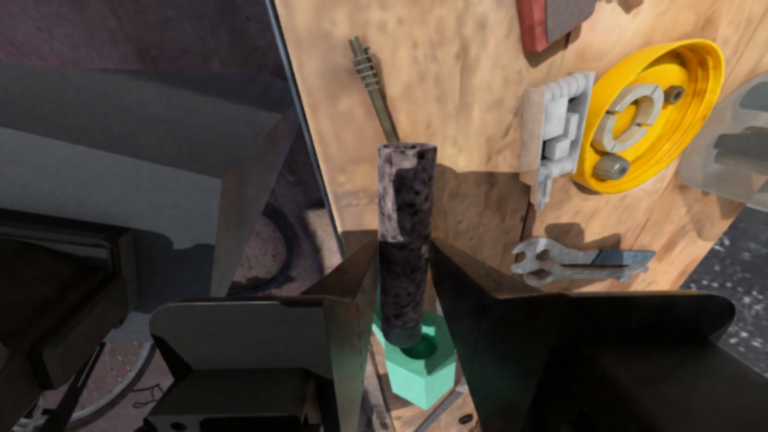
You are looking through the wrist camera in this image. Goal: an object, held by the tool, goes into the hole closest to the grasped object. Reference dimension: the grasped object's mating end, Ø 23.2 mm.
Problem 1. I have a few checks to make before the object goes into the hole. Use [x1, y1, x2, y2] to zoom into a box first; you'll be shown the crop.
[320, 180, 540, 400]
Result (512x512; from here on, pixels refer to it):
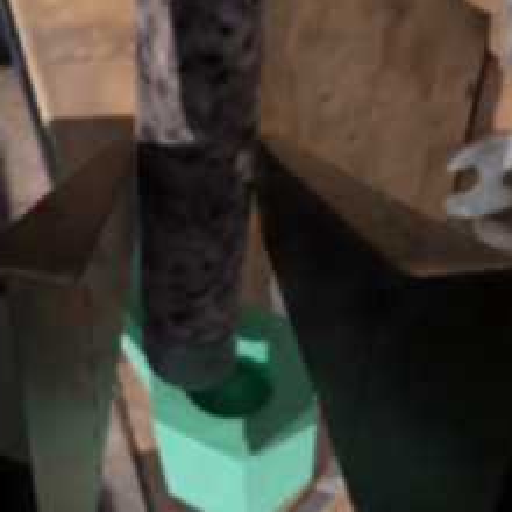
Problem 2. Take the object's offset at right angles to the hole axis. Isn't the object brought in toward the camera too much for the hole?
No
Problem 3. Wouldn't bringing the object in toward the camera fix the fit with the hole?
Yes
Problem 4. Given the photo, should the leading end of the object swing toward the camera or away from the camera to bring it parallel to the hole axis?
Away
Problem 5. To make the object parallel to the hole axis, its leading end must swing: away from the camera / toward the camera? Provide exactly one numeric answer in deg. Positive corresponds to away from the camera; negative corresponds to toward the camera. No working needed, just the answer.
+8.4
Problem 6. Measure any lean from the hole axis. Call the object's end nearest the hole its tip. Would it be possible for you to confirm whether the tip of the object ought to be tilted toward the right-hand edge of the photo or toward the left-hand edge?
It ought to be tilted toward the right-hand edge.
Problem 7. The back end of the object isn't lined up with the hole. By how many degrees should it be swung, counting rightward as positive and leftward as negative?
-6.5°
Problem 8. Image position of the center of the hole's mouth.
[226, 365]
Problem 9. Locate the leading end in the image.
[189, 350]
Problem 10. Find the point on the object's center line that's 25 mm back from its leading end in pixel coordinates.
[191, 269]
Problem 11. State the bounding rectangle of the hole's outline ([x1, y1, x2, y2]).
[177, 320, 277, 418]
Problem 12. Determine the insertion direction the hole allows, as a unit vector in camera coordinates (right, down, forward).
[0.12, 0.84, 0.53]
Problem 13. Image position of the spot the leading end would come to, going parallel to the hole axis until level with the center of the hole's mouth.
[190, 355]
